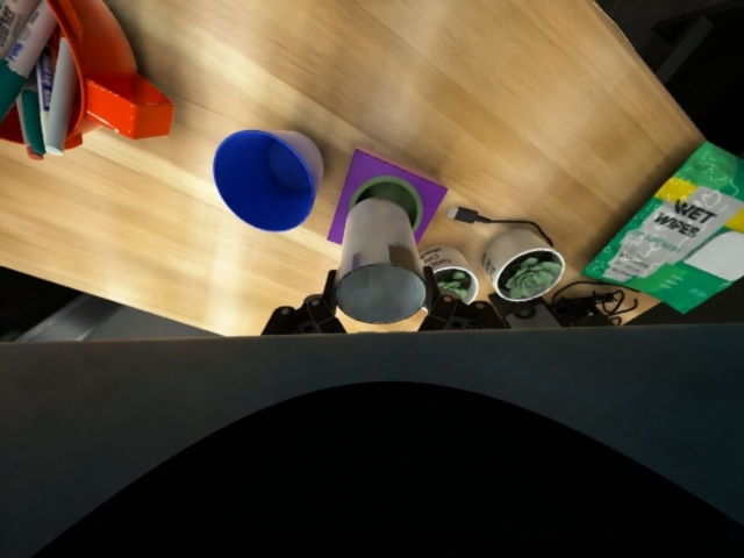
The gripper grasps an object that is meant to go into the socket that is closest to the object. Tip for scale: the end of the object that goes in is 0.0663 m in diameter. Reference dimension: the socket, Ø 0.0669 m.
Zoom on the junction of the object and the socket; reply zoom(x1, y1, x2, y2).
zoom(250, 130, 470, 350)
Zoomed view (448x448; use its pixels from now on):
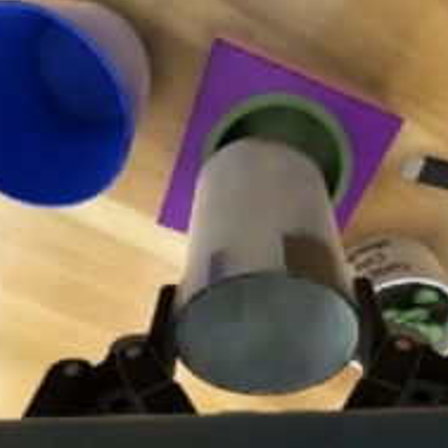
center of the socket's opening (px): (276, 172)
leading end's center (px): (260, 193)
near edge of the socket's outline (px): (271, 105)
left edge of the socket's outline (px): (212, 179)
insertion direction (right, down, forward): [0.00, -0.59, 0.81]
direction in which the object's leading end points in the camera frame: [-0.01, -0.72, 0.70]
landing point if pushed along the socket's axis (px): (259, 185)
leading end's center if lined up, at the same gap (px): (277, 180)
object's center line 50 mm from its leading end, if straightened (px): (262, 240)
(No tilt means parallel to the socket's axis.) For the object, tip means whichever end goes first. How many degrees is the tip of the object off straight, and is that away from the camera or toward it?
10°, toward the camera
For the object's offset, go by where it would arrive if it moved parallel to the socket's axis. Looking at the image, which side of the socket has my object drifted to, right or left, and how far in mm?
Left, 9.1 mm
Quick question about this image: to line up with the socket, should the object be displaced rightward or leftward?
It should be displaced rightward.
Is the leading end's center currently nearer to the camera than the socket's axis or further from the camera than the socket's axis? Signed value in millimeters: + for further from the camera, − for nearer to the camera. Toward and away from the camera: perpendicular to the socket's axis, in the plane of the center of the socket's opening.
5.8
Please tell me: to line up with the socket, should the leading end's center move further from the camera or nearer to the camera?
nearer
